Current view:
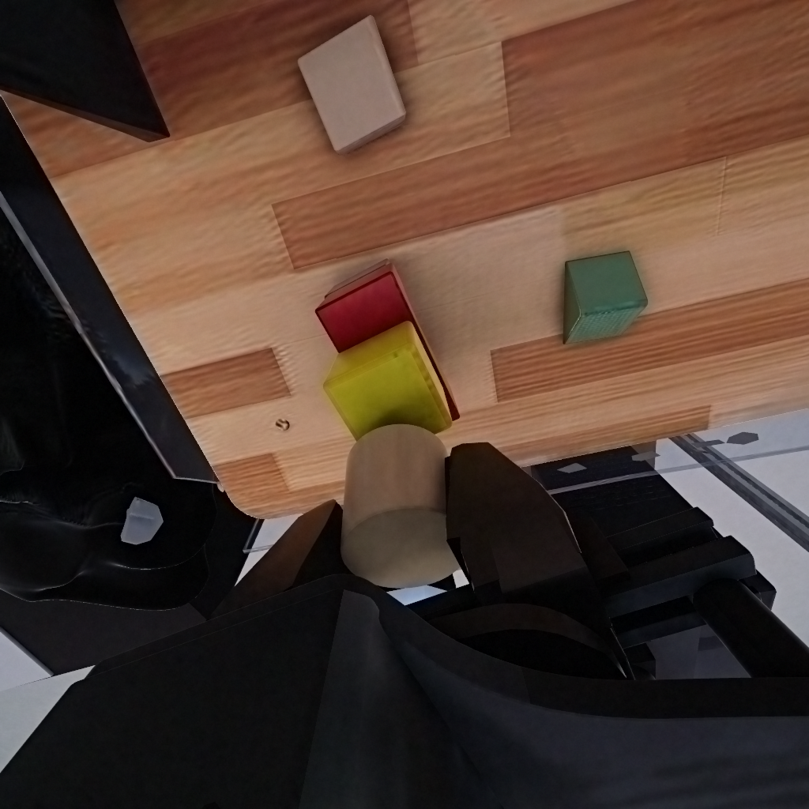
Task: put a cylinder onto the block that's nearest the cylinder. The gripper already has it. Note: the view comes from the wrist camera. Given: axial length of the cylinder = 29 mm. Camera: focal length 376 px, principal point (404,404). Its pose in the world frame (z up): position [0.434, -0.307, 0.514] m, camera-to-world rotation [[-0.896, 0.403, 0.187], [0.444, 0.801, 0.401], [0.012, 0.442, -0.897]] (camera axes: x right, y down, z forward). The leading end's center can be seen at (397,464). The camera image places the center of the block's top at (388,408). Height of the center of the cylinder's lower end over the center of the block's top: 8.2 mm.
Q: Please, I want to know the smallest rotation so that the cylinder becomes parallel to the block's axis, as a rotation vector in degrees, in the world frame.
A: [7, 1, 0]
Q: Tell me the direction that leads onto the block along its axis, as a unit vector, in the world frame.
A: [0.00, 0.00, -1.00]
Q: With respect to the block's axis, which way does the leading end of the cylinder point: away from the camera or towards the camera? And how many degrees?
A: 6.1° towards
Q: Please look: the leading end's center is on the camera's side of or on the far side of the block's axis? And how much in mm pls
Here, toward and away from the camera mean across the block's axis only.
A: 13.7 mm to the far side
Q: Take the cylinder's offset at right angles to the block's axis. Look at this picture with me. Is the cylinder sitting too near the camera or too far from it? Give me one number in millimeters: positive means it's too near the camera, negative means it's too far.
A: -13.7 mm
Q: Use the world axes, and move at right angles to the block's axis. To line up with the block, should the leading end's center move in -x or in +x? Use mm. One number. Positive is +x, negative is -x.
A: -3.8
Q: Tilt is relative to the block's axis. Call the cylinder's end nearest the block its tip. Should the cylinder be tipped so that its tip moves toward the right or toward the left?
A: Its tip should move toward the right.
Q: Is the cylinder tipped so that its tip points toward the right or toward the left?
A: Its tip points toward the left.
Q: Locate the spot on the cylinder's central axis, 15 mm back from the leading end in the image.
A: (401,504)
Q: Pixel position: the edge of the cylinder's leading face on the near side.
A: (399,422)
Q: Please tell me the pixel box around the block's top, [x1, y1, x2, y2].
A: [319, 343, 453, 464]
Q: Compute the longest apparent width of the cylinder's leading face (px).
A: 102
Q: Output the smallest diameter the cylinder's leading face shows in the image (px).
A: 77
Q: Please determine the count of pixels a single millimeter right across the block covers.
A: 3.5
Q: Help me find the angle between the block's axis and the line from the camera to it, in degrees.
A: 26.9
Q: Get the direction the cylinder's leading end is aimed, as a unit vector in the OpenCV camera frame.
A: [-0.08, -0.54, 0.84]
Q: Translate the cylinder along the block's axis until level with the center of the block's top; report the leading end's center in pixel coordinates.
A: (398,448)
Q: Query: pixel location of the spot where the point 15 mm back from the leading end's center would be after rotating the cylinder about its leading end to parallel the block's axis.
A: (397,499)
